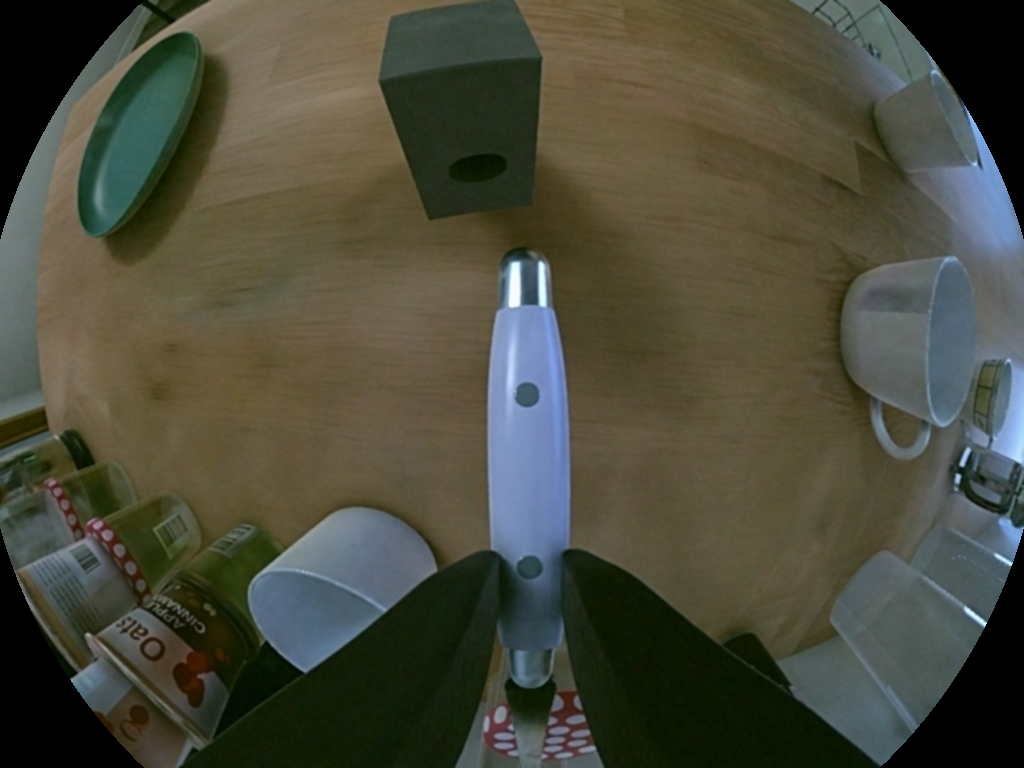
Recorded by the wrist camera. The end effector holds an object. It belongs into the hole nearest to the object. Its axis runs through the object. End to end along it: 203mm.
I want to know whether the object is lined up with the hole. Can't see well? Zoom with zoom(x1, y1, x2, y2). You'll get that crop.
zoom(260, 0, 760, 500)
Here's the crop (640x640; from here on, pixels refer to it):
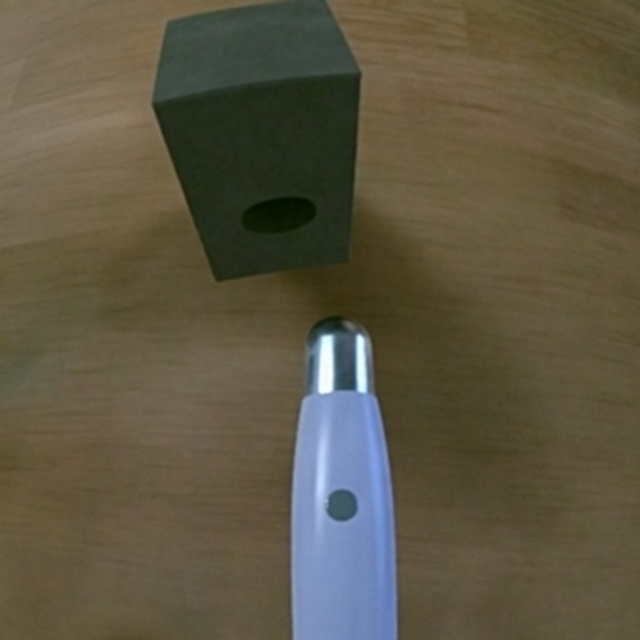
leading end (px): (337,318)
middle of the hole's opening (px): (278,216)
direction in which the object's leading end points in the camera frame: [-0.01, -0.98, 0.21]
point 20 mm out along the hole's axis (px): (288,280)
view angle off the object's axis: 57°
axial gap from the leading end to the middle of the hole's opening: 34.2 mm
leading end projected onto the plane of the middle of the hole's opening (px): (312,197)
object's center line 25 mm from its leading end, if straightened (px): (359,440)
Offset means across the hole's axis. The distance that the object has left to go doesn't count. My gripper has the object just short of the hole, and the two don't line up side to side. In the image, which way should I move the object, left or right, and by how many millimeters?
Left, 8.5 mm
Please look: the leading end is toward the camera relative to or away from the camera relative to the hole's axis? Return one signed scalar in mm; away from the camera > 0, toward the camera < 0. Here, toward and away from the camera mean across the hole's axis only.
-4.4
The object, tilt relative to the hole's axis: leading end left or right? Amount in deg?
7° right
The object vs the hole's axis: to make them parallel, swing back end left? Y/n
no
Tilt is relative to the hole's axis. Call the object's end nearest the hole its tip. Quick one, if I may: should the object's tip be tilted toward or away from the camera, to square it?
Toward
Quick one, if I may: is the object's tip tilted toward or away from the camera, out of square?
Away
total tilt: 8°
